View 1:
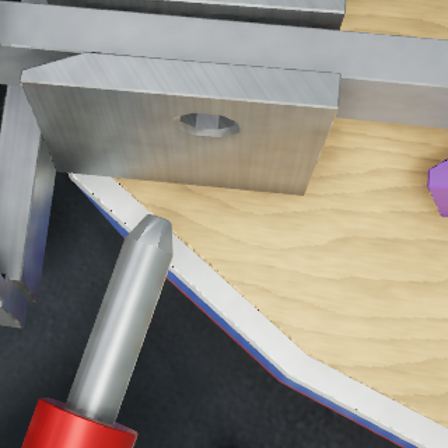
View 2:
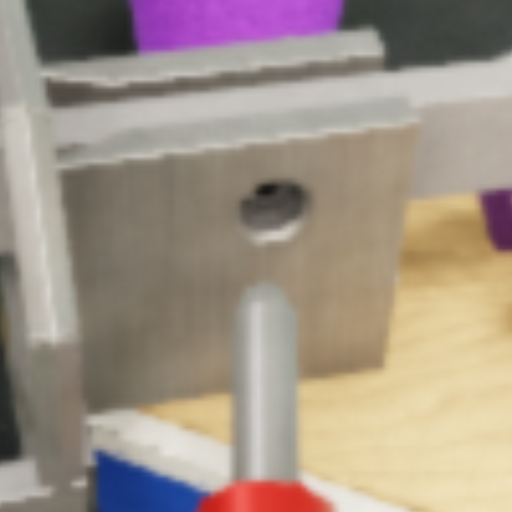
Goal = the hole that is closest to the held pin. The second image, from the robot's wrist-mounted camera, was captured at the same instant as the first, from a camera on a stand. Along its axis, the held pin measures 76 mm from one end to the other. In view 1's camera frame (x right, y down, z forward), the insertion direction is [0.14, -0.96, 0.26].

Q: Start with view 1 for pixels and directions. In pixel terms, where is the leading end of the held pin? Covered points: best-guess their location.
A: (159, 217)
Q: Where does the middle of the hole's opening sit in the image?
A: (207, 124)
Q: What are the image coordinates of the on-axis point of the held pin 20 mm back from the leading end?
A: (118, 335)
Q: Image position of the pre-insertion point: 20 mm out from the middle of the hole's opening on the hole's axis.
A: (194, 241)
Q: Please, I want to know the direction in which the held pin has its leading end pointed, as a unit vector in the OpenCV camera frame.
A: [0.34, -0.93, 0.12]
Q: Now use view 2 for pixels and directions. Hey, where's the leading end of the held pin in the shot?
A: (264, 291)
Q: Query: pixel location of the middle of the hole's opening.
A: (274, 211)
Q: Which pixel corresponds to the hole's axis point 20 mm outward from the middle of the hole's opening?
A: (311, 313)
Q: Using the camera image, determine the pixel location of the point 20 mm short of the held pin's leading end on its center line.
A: (265, 420)
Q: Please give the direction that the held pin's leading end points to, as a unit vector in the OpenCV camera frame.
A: [0.00, -0.75, 0.66]
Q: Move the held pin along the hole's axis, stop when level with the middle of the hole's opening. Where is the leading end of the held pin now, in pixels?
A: (234, 202)
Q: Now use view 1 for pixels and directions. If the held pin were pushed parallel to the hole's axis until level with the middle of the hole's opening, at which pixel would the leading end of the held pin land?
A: (171, 116)
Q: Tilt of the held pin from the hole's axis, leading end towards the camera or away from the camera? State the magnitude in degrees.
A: 7° towards
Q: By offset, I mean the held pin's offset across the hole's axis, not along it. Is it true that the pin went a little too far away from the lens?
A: No
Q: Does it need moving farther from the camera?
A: Yes.
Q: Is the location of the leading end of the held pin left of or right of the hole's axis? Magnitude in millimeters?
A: 5.9 mm left
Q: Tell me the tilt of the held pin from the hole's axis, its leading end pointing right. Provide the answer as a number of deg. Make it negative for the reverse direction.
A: 13
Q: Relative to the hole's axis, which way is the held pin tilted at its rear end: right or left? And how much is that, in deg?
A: 13° left
